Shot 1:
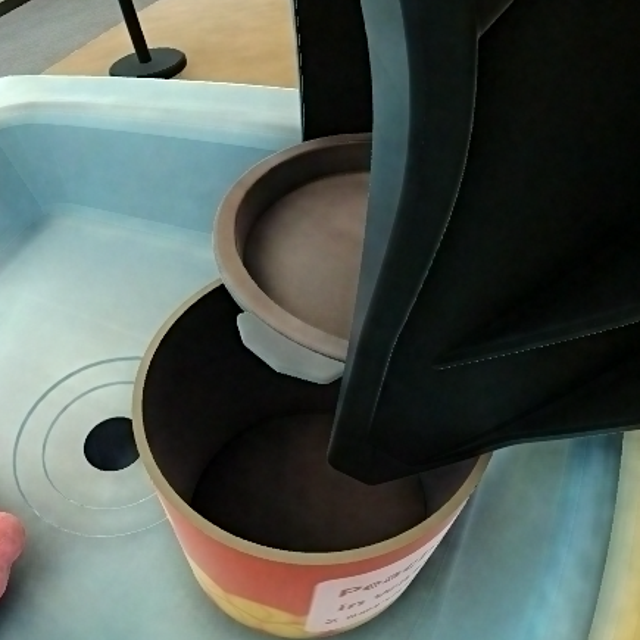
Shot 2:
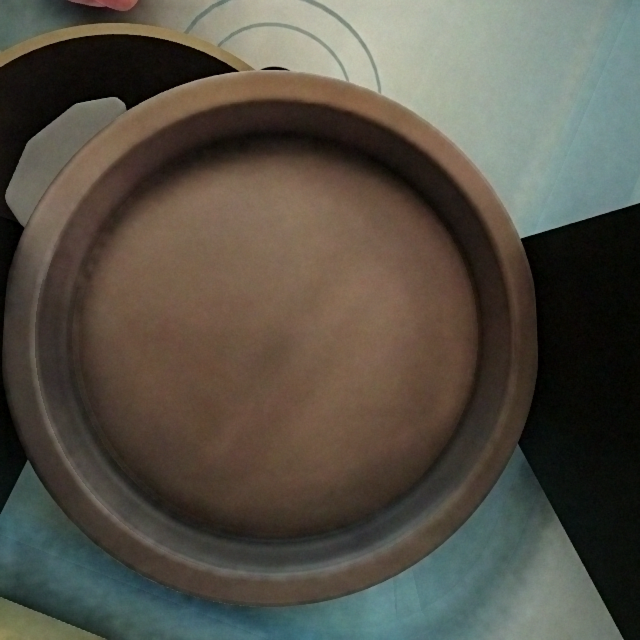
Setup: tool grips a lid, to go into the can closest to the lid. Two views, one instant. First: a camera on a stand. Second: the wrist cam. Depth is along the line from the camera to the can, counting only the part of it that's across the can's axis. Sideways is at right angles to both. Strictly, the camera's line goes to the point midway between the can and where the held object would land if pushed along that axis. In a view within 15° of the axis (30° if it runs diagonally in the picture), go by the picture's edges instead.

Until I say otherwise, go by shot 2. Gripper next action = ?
Tilt the lid's rear end 2 deg up in the image, pivoting on its leading end. Shift the lid 23 mm left and 16 mm up in the image. Then slide it straight in.
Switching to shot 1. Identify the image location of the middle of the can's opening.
[318, 381]
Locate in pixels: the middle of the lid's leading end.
[392, 259]
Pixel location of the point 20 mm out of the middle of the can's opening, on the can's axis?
[321, 292]
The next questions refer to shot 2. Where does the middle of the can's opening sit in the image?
[129, 229]
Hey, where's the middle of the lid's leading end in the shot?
[286, 335]
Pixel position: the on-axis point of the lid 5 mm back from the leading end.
[289, 336]
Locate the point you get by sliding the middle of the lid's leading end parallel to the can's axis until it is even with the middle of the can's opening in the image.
[285, 336]
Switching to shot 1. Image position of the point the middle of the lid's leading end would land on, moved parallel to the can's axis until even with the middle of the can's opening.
[390, 278]
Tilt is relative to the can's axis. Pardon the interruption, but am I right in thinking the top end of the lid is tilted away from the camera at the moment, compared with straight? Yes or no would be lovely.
Yes
